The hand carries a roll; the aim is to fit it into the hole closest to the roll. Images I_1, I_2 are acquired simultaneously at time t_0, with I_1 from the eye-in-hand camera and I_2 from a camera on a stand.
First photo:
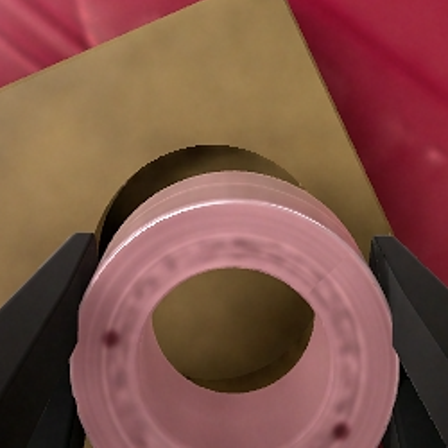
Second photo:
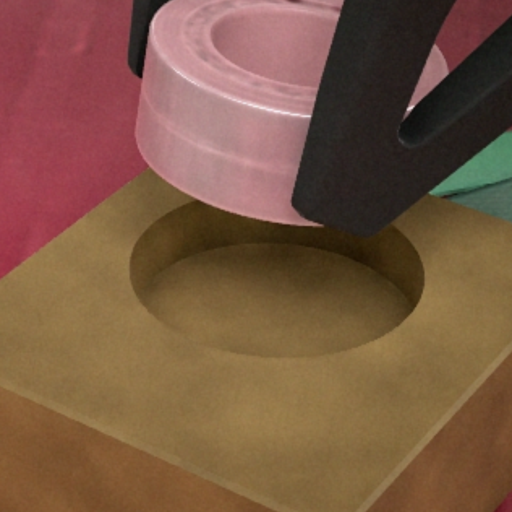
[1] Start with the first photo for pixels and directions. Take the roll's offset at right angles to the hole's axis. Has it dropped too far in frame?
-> Yes
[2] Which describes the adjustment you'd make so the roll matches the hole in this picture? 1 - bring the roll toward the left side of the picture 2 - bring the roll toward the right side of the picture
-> 1
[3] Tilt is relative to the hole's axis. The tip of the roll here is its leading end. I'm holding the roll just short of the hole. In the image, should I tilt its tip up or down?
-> Down
